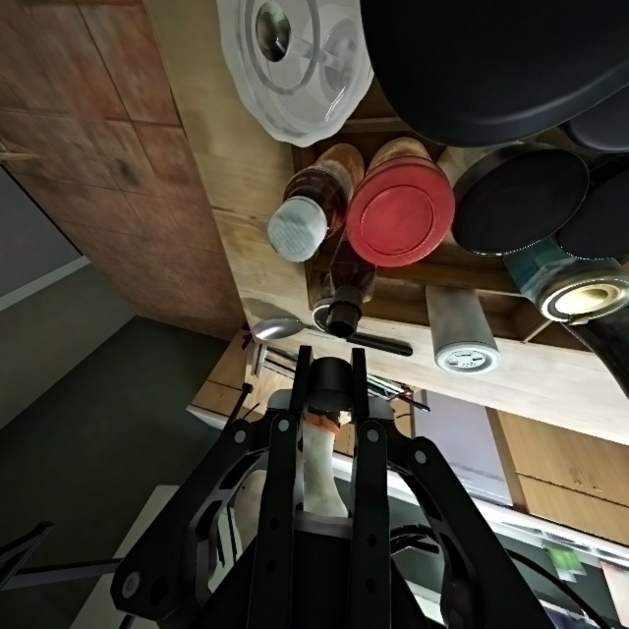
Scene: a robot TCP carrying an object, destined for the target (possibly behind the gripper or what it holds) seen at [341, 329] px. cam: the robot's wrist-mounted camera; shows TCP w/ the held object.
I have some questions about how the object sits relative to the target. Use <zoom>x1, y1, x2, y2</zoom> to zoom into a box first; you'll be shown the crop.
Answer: <zoom>260, 270, 410, 420</zoom>
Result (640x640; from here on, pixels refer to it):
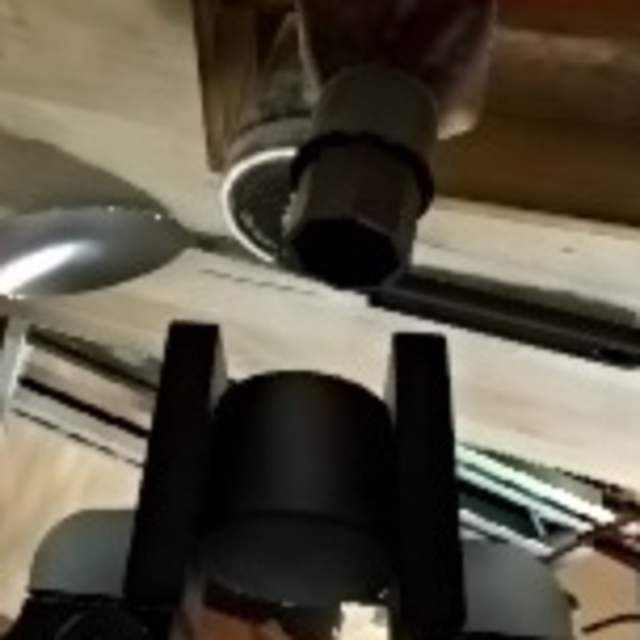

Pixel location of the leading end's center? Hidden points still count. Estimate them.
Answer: [303, 423]

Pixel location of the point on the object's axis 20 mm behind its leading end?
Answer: [295, 563]

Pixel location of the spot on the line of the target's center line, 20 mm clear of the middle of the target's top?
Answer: [321, 353]

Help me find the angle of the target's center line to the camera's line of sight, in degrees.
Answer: 52°

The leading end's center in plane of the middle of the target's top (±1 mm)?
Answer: No

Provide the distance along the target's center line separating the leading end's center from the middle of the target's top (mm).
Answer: 32.2 mm

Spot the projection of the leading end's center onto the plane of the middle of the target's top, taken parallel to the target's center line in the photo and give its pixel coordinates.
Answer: [344, 251]

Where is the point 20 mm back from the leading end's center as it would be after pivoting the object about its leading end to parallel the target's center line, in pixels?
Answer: [269, 563]

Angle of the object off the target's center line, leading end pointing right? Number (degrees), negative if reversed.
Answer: -9

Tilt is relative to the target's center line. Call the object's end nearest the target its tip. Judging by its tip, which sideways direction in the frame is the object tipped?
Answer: Left

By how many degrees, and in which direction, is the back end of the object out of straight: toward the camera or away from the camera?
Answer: 5°, toward the camera

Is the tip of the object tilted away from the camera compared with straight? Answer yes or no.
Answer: yes
